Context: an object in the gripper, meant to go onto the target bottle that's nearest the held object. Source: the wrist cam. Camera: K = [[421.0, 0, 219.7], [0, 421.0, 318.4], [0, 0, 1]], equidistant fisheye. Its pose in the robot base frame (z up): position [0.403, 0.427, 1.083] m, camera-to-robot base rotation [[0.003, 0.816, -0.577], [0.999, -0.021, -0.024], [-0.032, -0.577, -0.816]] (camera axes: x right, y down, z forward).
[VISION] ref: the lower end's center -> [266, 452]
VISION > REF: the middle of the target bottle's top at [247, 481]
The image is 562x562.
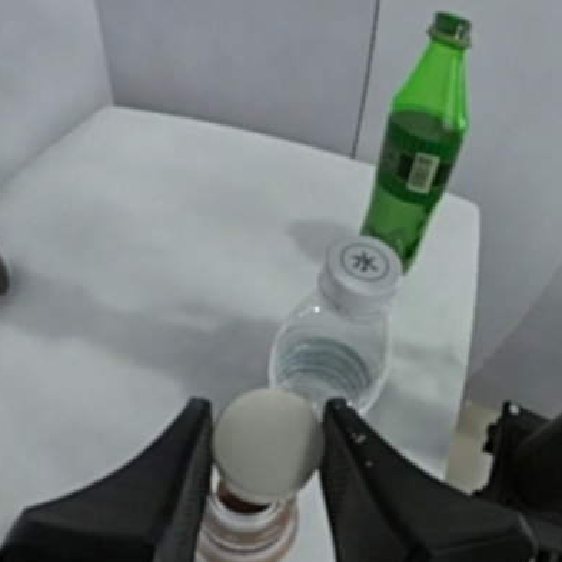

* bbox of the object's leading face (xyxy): [214, 404, 317, 503]
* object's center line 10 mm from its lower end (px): [267, 444]
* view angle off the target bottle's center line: 13°
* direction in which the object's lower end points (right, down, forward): [0.06, 0.53, 0.84]
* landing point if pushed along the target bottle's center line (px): [265, 455]
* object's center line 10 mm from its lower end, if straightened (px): [268, 442]
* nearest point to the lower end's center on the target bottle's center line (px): [247, 479]
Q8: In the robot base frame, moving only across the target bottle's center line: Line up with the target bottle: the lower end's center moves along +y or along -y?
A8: -y
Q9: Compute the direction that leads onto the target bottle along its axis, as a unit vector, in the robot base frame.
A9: [0.00, 0.00, -1.00]
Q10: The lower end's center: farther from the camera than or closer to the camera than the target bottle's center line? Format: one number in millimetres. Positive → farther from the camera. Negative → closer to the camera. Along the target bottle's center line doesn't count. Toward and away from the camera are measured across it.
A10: +9.4
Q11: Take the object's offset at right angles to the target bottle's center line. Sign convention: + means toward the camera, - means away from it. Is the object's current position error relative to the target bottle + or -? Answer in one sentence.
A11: The error is -.
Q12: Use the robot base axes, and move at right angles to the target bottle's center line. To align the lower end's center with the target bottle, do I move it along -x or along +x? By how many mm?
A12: 8.4 mm +x
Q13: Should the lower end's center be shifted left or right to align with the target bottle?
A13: left
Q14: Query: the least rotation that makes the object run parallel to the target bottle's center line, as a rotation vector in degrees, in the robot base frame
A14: [-2, -3, 0]
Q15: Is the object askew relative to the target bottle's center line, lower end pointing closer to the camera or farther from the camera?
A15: farther
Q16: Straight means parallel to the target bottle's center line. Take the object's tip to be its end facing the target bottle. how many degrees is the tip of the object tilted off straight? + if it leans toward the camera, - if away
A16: -3°
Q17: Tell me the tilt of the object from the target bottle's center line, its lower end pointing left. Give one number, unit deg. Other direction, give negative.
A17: -1
